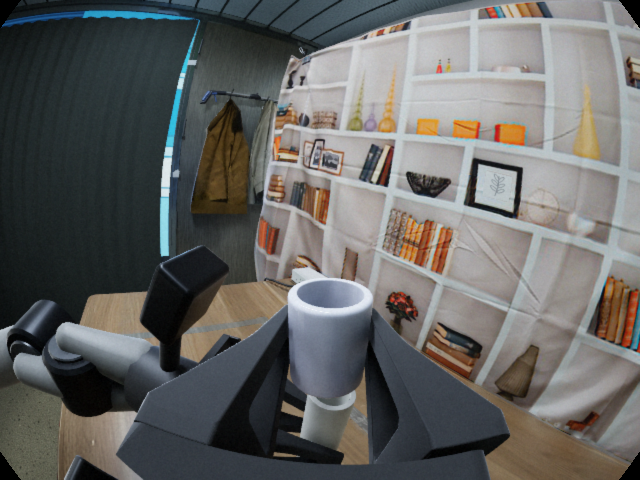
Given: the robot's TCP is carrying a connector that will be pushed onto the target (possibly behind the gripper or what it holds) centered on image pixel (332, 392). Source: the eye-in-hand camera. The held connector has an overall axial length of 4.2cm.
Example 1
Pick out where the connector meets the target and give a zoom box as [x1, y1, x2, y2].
[150, 200, 410, 460]
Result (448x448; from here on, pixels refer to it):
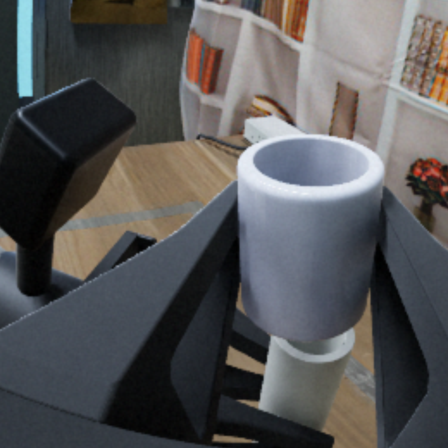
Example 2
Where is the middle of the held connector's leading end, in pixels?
(304, 299)
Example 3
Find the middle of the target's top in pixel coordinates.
(314, 331)
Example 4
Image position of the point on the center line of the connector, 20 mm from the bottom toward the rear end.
(307, 240)
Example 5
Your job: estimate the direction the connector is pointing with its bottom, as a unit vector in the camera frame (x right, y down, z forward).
[-0.03, 0.97, 0.23]
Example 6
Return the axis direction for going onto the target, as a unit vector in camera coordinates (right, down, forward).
[-0.13, 0.96, 0.23]
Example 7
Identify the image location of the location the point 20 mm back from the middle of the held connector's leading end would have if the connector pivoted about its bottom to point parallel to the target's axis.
(316, 241)
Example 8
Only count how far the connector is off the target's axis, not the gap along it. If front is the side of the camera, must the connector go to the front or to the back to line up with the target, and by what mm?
To the back, 10.1 mm.
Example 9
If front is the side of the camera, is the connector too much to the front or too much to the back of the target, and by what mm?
Too much to the front, 10.1 mm.
